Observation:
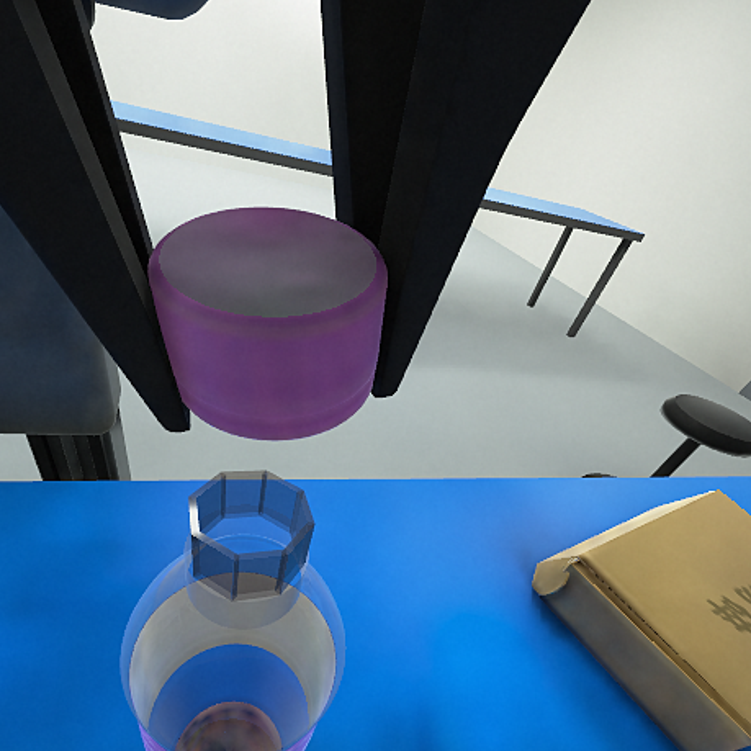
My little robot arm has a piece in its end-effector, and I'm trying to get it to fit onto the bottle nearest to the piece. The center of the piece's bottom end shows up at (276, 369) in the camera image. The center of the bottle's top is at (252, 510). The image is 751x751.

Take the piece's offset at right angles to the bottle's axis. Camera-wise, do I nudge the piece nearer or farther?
nearer
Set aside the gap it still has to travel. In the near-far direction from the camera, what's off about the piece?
It's too far from the camera.
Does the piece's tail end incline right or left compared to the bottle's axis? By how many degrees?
left, 8°
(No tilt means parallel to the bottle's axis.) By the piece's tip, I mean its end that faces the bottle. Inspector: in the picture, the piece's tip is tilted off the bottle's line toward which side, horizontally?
Right
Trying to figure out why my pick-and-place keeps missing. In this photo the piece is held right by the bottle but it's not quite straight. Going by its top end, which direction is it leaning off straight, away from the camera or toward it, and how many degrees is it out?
Toward the camera, 11°
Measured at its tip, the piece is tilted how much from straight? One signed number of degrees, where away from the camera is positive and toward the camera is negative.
+11°
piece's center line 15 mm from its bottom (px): (271, 271)
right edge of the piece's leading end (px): (372, 374)
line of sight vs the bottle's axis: 44°
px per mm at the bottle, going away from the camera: 3.7
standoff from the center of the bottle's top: 0.0285 m
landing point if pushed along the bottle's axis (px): (261, 499)
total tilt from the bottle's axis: 13°
